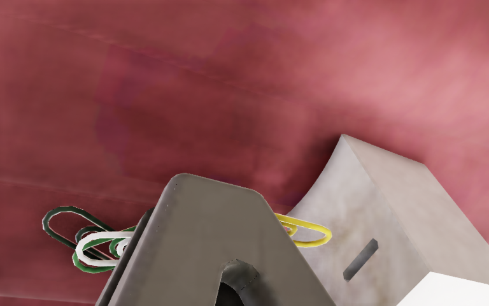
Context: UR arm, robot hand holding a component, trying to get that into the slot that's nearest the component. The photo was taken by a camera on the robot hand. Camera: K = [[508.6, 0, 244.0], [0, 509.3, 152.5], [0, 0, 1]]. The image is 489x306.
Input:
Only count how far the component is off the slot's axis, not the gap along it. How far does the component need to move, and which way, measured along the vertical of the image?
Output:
2.0 mm toward the bottom
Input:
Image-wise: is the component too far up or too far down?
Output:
Too far up
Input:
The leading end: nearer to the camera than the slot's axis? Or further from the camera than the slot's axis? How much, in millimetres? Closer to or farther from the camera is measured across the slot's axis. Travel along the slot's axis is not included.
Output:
further, 6.4 mm
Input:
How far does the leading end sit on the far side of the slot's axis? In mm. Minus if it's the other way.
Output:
6.4
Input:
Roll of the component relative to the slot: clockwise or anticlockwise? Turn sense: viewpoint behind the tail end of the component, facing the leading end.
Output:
clockwise
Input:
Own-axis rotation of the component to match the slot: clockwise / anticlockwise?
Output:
anticlockwise
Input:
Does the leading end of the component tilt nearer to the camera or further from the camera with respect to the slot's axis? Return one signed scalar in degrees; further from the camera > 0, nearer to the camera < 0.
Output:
-2
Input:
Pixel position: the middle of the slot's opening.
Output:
(360, 260)
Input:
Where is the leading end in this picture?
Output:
(327, 240)
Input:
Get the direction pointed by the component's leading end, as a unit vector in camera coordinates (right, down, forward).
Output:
[0.86, 0.27, 0.43]
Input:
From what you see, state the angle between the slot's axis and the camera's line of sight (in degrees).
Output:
48 deg
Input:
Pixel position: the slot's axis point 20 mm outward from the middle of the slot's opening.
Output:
(256, 238)
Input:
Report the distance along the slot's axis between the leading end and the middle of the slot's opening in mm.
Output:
2.2 mm
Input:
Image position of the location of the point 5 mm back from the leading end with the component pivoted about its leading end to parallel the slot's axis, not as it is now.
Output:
(304, 235)
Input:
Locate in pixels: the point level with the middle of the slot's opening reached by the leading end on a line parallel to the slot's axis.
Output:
(337, 243)
